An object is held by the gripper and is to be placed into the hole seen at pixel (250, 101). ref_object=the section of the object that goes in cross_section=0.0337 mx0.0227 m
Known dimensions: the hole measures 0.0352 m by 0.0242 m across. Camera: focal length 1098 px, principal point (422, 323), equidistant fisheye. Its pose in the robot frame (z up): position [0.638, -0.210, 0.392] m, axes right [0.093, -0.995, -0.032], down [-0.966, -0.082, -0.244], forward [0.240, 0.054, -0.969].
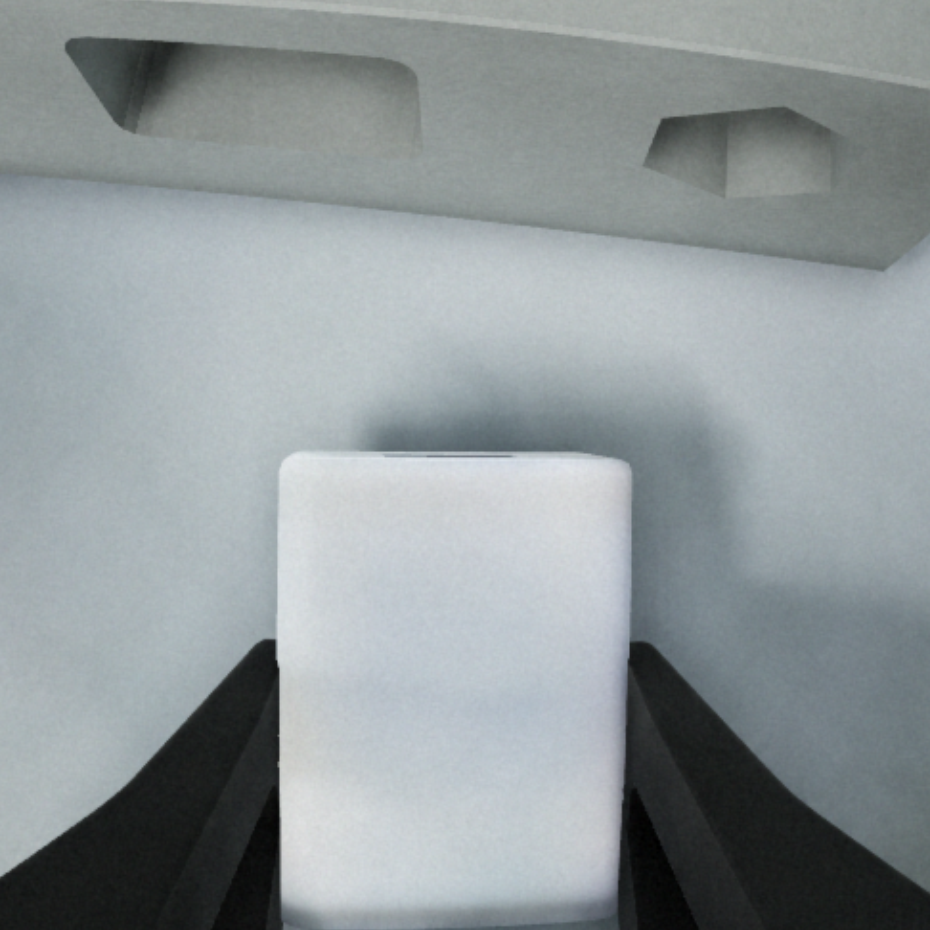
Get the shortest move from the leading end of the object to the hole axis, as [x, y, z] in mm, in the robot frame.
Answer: [0.8, 24.3, 9.0]

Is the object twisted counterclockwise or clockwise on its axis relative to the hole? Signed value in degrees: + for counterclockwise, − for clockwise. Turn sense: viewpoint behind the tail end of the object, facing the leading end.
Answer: -7.0

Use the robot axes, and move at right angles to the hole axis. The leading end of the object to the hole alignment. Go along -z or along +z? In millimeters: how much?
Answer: +z, 9.0 mm

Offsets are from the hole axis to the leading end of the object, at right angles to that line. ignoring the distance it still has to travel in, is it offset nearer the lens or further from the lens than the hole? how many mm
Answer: further from the lens, 5.5 mm

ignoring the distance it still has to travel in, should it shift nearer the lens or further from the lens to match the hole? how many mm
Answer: nearer the lens, 5.5 mm

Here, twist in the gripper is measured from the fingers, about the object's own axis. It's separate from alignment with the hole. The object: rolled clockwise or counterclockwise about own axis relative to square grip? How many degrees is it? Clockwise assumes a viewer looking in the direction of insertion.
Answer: Clockwise, 5.6°

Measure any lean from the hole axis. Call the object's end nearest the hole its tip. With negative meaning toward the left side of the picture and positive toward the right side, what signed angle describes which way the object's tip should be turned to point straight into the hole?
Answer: +7.6°

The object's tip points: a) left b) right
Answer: a

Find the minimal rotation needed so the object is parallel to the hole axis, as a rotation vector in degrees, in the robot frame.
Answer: [0, 10, -6]

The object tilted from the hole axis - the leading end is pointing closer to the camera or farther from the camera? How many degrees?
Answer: Closer, 8.7°

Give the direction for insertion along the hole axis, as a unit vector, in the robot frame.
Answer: [1.00, -0.03, 0.00]
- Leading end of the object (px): (449, 455)
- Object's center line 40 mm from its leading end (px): (444, 832)
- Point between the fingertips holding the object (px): (454, 687)
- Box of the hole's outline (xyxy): [54, 35, 424, 162]
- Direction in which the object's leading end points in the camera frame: [0.01, -1.00, 0.08]
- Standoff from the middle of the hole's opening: 32.2 mm
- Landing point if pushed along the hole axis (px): (486, 158)
